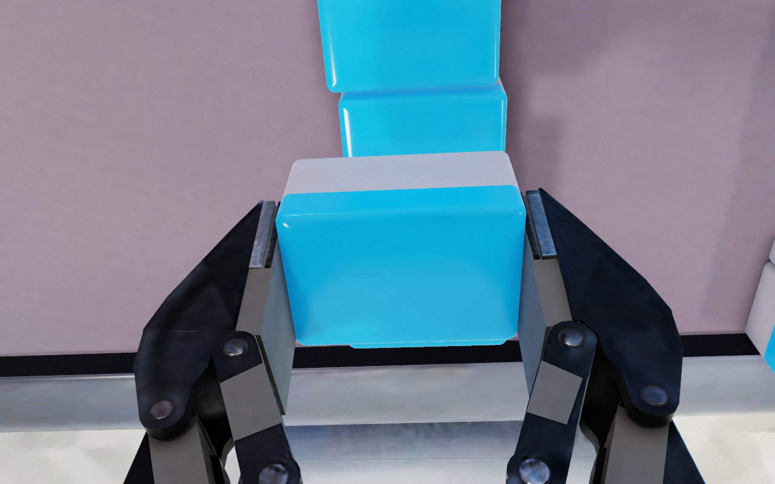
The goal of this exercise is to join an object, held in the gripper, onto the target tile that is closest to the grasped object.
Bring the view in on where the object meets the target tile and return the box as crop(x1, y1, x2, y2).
crop(200, 50, 550, 400)
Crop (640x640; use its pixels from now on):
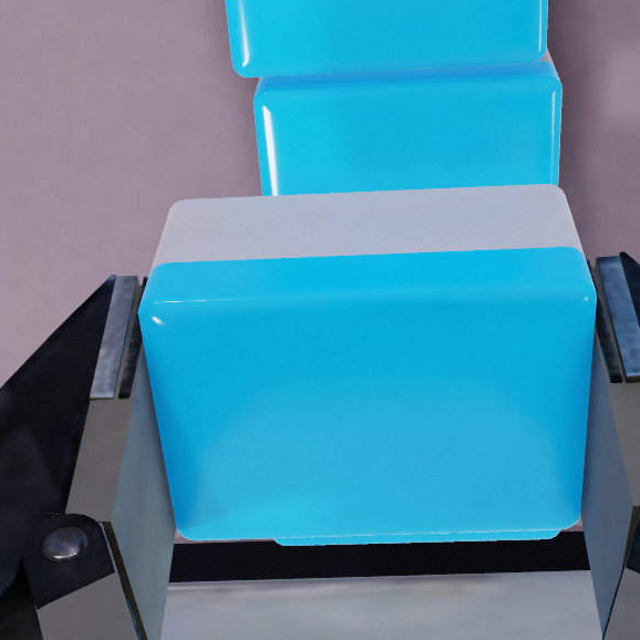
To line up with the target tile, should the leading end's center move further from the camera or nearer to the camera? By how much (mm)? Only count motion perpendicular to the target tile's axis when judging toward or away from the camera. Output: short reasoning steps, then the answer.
Leading end at (371, 308), target tile at (409, 187)
Gap along the axis ≈ 46.2 mm
Pushed straight on, it lands at (374, 175)
Its miss has a component of 12.9 px nearer to the camera
Scale that way ≈ 5.41 px/mm
Offset = 12.9 / 5.41 = 2.4 mm
Answer: Further, 2.4 mm
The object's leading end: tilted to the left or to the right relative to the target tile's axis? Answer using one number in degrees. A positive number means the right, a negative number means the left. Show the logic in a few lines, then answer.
Leading end at (371, 308)
20 mm back along its center line: (371, 393)
If it were straight, that would be at (369, 388)
The difference has a component of 2.0 px to the right
At about 8.14 px/mm, that's 2.0 / 8.14 = 0.2 mm
Its back end leans asin(0.2 / 20) = 1° that way, so its leading end points to the left
Answer: -1
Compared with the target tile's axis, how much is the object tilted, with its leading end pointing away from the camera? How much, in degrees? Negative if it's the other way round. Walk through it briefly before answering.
Leading end at (371, 308)
20 mm back along its center line: (371, 393)
If it were straight, that would be at (369, 388)
The difference has a component of 4.6 px further from the camera
At about 6.79 px/mm, that's 4.6 / 6.79 = 0.7 mm
Its back end leans asin(0.7 / 20) = 2° that way, so its leading end points nearer to the camera
Answer: -2
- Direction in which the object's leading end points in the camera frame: [0.02, -0.55, 0.83]
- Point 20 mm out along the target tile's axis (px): (411, 239)
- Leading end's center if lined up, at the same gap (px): (414, 322)
